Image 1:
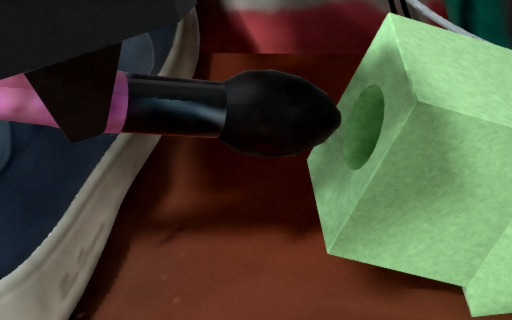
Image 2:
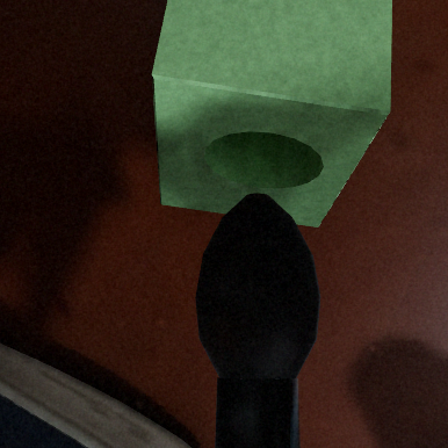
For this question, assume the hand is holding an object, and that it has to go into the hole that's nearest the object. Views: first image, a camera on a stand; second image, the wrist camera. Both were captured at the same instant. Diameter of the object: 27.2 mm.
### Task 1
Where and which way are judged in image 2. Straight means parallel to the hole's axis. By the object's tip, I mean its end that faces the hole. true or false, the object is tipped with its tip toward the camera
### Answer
true
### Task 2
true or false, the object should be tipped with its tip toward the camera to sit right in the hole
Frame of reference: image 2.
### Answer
false
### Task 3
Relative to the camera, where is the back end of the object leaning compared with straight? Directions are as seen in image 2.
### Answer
Away from the camera
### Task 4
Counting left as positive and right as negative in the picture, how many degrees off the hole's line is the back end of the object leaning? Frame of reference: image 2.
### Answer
-6°
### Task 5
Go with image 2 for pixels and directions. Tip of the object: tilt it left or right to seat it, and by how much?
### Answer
Right by 6°
